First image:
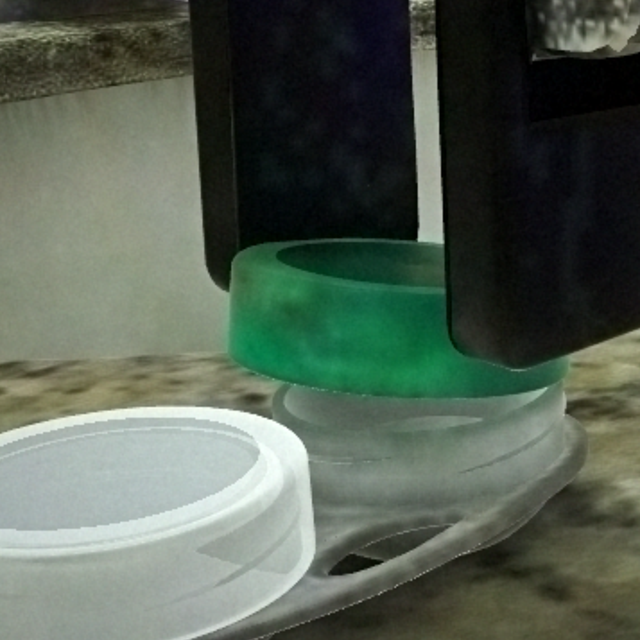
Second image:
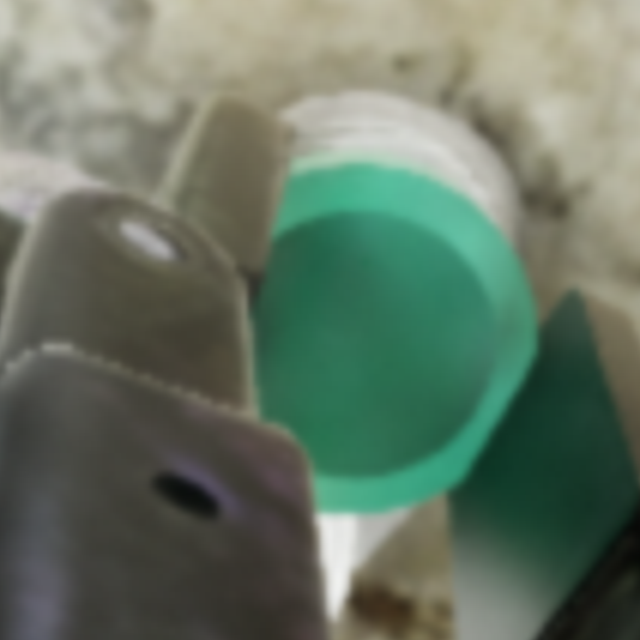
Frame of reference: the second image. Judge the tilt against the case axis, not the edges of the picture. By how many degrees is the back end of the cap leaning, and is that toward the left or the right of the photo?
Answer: 5.2°, toward the right.
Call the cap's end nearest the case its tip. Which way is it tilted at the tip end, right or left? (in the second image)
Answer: left
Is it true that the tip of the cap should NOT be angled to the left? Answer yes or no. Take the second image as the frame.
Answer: yes
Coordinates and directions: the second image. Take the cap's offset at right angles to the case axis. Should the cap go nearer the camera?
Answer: Yes
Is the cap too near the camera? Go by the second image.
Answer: No
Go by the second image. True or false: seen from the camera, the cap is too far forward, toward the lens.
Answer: False
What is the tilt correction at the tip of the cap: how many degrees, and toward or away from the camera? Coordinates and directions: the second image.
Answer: 8.6° toward the camera
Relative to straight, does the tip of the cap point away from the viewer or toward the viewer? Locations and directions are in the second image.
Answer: away
